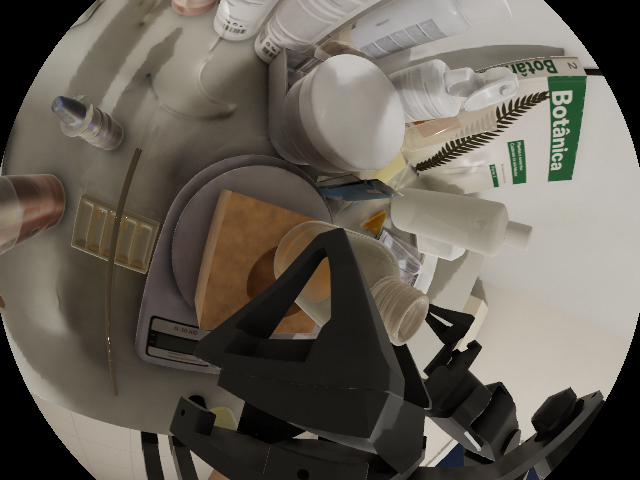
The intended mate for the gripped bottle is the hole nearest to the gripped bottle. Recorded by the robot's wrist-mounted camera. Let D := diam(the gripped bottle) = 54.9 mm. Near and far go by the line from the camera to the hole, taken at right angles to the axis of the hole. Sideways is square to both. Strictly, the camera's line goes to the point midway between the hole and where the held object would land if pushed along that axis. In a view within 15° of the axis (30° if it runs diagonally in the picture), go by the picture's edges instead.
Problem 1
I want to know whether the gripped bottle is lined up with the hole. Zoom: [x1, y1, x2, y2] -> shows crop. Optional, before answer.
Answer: [180, 130, 490, 440]
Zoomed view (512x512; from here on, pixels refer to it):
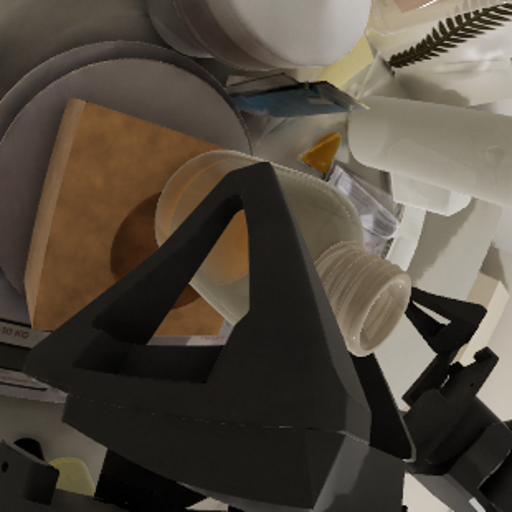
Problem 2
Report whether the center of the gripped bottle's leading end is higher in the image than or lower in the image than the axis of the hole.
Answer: higher
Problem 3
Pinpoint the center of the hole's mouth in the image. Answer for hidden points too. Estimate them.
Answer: (175, 253)
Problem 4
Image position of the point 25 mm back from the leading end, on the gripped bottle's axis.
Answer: (247, 234)
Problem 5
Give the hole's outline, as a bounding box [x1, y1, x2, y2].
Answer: [110, 187, 232, 310]
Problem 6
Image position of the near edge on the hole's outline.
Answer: (125, 217)
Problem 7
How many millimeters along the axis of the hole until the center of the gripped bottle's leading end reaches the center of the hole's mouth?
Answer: 2.6 mm
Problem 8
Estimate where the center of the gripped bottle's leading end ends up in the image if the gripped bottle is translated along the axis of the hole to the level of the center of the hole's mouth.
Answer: (209, 211)
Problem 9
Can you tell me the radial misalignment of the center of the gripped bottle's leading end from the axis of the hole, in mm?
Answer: 22.9
